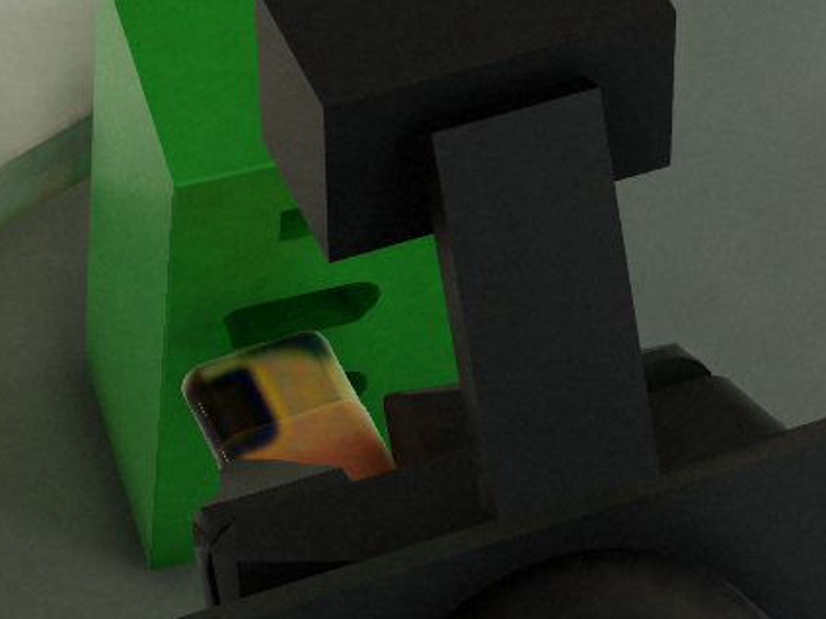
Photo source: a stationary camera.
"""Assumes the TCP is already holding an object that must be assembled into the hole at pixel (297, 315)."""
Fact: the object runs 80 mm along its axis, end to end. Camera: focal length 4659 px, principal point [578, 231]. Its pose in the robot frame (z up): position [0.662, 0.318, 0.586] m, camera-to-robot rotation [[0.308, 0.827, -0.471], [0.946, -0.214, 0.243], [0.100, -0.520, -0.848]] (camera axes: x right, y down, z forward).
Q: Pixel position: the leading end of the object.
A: [252, 364]
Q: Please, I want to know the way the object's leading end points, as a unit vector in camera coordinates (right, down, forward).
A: [-0.41, -0.70, 0.59]
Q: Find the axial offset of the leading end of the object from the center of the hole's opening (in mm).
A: 7.2 mm
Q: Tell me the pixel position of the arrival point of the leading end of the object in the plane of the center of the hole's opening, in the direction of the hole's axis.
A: [238, 322]
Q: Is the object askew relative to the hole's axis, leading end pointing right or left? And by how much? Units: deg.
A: left, 7.7°
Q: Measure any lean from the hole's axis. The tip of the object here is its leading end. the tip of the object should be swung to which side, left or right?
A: right
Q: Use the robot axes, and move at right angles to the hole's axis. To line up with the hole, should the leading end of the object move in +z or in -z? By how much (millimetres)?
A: -z, 1.8 mm
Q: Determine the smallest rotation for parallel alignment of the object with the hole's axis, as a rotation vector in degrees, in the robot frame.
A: [0, 10, -6]
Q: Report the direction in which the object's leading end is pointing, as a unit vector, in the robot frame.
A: [-0.98, -0.10, -0.18]
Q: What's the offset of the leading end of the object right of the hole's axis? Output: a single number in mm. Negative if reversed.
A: -8.4
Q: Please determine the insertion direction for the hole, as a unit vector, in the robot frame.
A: [-1.00, 0.00, 0.00]
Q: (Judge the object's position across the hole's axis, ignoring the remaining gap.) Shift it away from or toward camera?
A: Away
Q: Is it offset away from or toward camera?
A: Toward
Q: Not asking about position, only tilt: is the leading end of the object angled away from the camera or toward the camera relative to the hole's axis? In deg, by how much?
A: away, 8.9°
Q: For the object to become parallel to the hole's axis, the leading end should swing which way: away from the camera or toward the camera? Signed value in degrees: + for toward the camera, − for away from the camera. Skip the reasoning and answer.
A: 8.9
